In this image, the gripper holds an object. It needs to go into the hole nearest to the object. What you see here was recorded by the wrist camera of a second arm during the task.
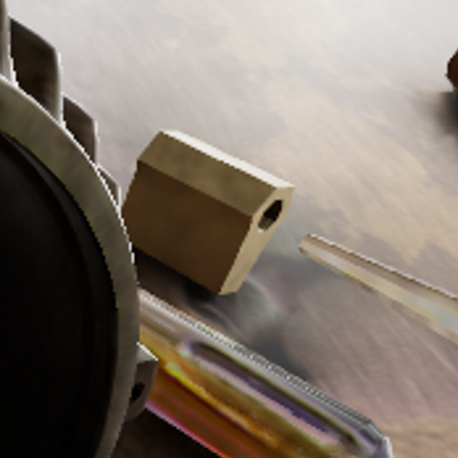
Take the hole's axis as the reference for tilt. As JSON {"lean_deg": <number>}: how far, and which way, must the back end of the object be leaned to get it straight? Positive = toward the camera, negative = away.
{"lean_deg": -13}
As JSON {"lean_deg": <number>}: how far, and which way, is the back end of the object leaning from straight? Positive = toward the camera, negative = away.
{"lean_deg": 13}
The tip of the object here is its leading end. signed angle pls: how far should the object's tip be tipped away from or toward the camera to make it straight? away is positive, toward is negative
-13°
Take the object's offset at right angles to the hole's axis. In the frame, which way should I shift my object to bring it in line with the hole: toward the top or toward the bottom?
top
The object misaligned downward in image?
Yes
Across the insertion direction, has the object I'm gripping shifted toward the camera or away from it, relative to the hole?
It has shifted toward the camera.
